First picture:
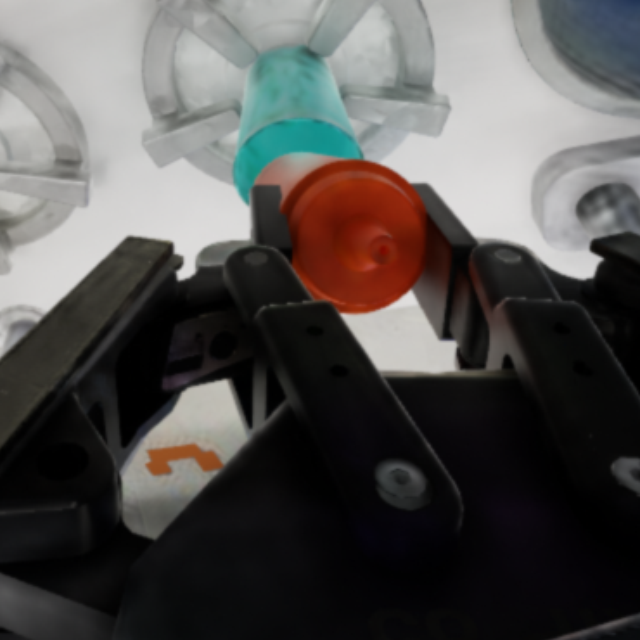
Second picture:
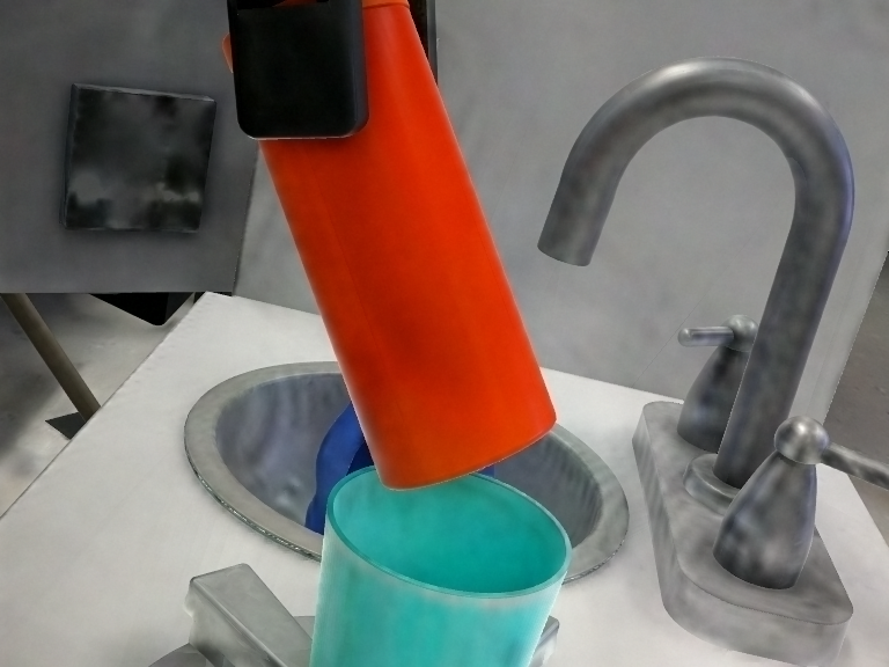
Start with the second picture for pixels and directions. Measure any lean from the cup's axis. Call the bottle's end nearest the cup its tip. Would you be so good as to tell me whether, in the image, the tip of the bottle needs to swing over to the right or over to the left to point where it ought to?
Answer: It needs to swing 34.7° over to the left.
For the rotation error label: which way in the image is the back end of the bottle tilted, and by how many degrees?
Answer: Left, 34.7°
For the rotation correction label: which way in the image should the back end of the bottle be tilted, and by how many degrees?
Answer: Right, 34.7°
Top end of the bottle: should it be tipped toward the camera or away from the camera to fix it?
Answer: toward
